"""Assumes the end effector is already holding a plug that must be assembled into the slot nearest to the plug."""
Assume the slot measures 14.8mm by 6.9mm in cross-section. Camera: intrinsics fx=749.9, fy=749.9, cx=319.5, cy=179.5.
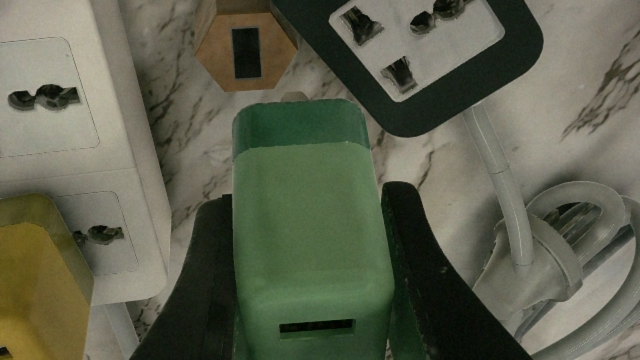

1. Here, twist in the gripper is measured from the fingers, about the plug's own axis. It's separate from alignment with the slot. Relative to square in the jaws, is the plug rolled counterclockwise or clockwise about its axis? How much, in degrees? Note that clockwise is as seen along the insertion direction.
clockwise, 1 deg

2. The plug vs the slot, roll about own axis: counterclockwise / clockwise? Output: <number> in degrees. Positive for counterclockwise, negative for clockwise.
1

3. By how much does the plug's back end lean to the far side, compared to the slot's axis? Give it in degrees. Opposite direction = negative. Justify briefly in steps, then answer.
If it were straight, the plug would be seen about 36° from end-on
It's seen about 44° from end-on
Its back end leans 44 - 36 = 8° to the far side, so its leading end points to the near side
Answer: 8

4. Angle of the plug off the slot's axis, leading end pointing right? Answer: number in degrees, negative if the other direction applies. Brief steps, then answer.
Leading end at (294, 113)
50 mm back along its center line: (311, 298)
If it were straight, that would be at (318, 276)
The difference has a component of 8.9 px left
At about 5.41 px/mm, that's 8.9 / 5.41 = 1.6 mm
Its back end leans asin(1.6 / 50) = 2° that way, so its leading end points right
Answer: 2

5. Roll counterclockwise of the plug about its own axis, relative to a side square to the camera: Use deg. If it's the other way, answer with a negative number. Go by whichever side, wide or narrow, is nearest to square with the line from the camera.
-2

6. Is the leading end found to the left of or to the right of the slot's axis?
right

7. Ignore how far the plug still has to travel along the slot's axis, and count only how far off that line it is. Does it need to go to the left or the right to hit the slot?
left
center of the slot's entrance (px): (246, 53)
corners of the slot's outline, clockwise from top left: (231, 29), (258, 27), (261, 77), (235, 78)
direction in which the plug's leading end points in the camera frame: [-0.09, -0.75, 0.66]
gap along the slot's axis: 28.1 mm
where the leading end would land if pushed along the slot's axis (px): (285, 50)
